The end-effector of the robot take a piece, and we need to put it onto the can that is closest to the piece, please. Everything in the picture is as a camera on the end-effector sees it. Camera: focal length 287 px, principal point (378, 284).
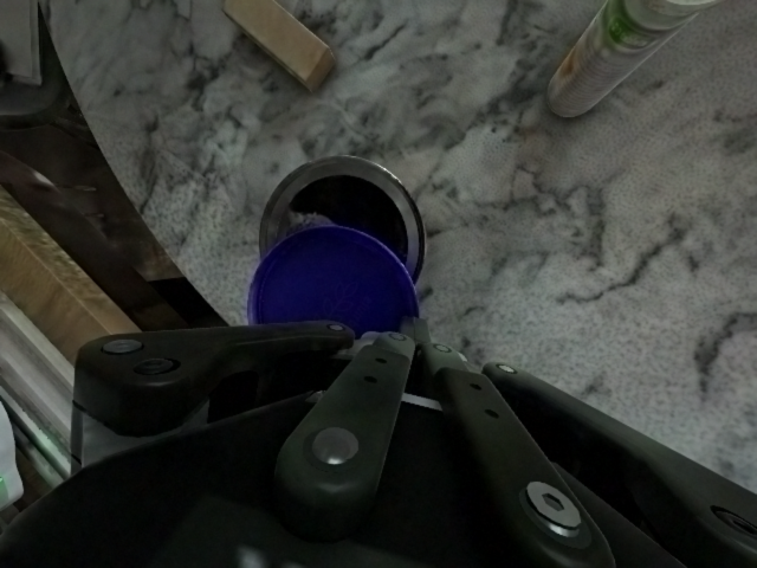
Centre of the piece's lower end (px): (334, 314)
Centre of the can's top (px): (337, 246)
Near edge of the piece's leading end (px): (414, 286)
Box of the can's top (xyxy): [258, 155, 424, 330]
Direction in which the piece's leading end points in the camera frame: [0.20, -0.11, 0.97]
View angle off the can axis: 19°
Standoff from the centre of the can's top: 1.7 mm
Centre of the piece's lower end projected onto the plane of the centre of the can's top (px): (335, 313)

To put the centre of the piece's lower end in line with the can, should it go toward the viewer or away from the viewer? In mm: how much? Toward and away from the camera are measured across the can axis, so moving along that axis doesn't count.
13.4 mm toward

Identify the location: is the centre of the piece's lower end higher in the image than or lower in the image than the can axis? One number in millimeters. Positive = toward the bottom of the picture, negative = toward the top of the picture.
31.3

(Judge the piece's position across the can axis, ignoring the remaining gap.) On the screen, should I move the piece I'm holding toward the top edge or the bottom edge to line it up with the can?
top
